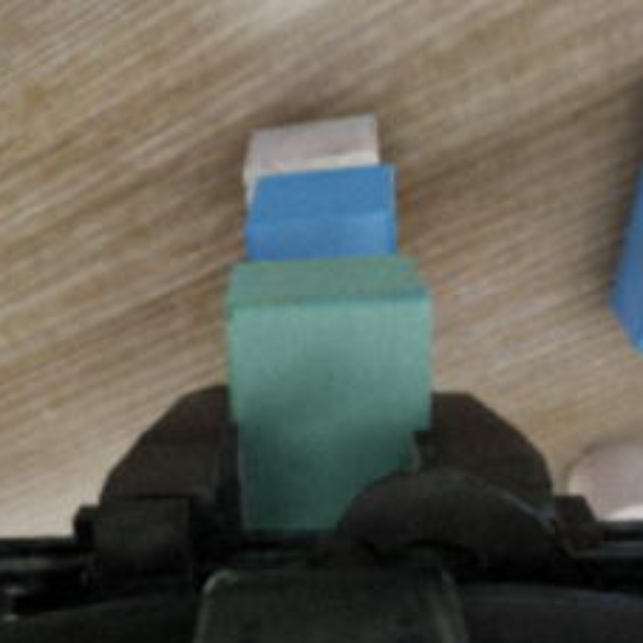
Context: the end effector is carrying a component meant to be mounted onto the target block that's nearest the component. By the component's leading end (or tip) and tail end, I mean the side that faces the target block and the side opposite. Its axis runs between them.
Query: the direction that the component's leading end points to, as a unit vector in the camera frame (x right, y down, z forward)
[0.04, -0.38, 0.92]

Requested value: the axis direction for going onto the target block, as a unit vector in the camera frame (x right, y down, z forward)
[0.05, -0.55, 0.83]

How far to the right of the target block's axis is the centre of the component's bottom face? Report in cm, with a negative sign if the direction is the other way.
-0.02

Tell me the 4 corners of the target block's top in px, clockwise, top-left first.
[241, 223], [395, 211], [407, 478], [275, 485]

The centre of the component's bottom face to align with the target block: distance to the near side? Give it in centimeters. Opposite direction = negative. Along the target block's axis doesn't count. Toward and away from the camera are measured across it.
-0.45

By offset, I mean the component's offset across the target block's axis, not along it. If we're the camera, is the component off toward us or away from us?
toward us

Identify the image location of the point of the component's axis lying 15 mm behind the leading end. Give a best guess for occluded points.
[327, 460]

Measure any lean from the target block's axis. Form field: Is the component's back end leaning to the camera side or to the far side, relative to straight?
The back end leans 11° to the camera side.

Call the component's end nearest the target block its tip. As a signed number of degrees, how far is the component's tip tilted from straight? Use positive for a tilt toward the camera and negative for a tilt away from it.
-11°

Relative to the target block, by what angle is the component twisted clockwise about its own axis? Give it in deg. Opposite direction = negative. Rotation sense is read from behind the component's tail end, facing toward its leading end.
3

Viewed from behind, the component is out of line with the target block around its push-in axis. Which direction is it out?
Clockwise

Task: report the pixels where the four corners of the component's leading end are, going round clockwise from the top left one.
[233, 260], [412, 253], [411, 577], [253, 580]

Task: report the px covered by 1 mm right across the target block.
4.8

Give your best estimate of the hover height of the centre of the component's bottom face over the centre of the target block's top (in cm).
3.42 cm

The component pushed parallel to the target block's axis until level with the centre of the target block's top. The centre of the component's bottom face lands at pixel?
[330, 340]

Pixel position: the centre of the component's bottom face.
[327, 427]

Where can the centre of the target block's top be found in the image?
[330, 359]
